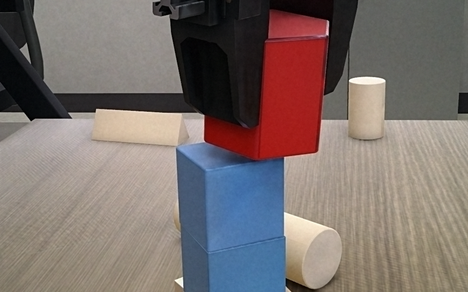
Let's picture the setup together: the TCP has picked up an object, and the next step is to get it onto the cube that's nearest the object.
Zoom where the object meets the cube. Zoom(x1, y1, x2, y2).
zoom(140, 0, 430, 290)
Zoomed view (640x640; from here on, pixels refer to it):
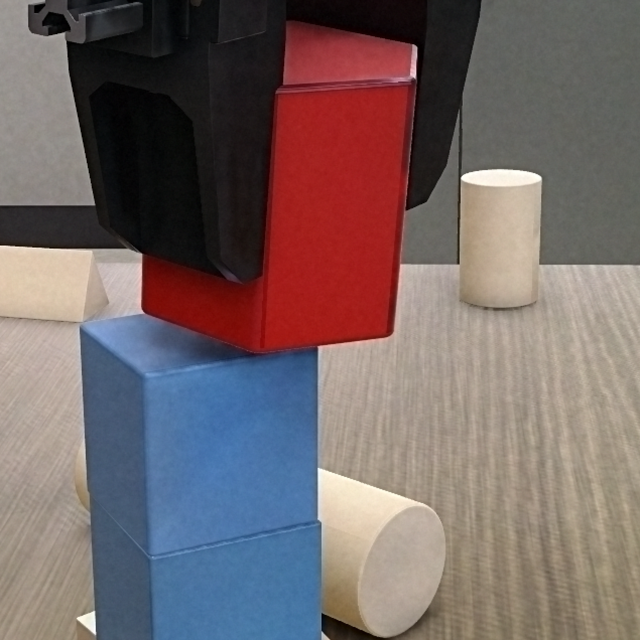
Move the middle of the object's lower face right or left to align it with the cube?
Left
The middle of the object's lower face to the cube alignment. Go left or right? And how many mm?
12.7 mm left
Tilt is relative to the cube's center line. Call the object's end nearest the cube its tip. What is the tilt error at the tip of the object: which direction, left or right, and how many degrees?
Left, 4°
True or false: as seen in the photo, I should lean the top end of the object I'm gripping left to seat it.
True
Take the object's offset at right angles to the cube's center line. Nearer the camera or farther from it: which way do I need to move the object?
Farther from it.
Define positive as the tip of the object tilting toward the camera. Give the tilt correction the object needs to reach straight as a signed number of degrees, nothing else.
6
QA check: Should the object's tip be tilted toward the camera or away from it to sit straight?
The tip should be tilted 6° toward the camera.
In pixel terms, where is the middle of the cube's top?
(195, 331)
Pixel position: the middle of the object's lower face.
(273, 298)
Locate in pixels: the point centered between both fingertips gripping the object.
(283, 225)
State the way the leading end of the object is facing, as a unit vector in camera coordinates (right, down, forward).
[-0.04, 0.92, 0.40]
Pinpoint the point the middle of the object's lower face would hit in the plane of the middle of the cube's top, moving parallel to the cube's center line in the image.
(274, 331)
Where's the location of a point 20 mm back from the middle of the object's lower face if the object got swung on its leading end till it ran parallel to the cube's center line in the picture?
(270, 176)
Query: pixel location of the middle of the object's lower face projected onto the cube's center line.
(194, 299)
